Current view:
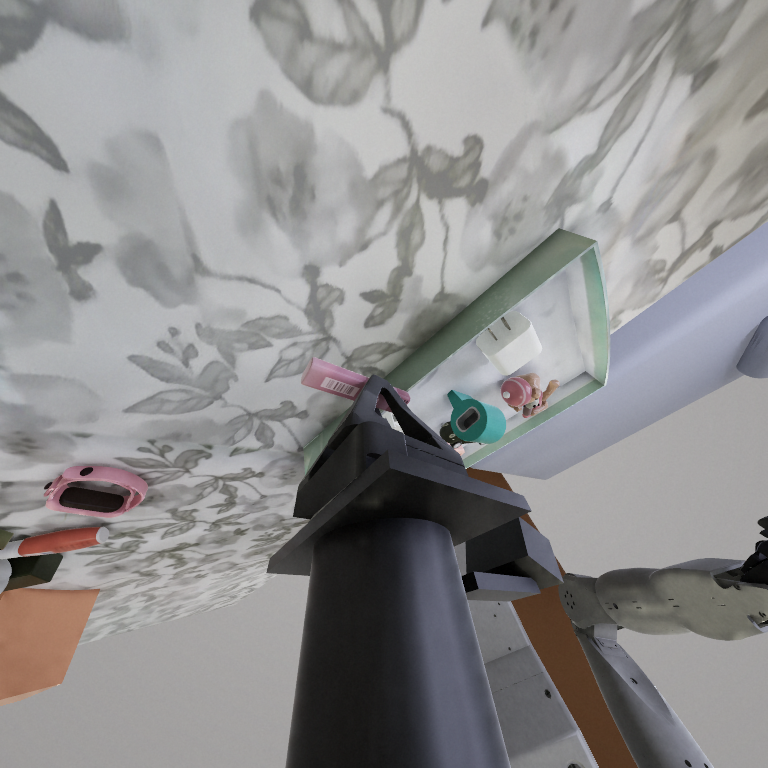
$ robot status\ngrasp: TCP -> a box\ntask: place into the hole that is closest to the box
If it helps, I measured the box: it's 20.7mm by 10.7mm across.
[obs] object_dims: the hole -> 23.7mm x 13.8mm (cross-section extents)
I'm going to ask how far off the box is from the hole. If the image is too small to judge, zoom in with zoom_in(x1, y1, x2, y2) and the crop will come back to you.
zoom_in(290, 280, 530, 520)
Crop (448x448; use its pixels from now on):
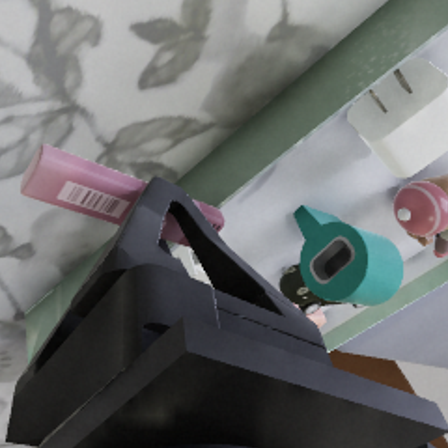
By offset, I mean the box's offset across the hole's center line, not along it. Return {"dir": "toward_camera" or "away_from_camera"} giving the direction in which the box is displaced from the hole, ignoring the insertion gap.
{"dir": "away_from_camera"}
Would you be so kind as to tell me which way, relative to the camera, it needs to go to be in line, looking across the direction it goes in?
Toward the camera
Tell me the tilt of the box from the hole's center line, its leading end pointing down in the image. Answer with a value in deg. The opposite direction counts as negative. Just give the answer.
4
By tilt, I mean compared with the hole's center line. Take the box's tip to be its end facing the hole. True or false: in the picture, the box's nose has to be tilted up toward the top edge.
True
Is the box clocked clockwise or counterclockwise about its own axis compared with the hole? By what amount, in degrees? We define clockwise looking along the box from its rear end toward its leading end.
2° clockwise
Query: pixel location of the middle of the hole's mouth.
x=331, y=260
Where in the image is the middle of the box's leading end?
x=212, y=231
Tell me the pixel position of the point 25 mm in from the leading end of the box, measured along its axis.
x=163, y=214
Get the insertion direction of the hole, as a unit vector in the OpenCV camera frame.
[0.79, 0.23, 0.57]
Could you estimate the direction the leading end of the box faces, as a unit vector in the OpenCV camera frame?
[0.81, 0.31, 0.49]
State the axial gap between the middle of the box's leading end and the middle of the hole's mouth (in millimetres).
82.4
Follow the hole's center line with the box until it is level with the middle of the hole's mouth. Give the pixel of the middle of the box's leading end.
x=327, y=258
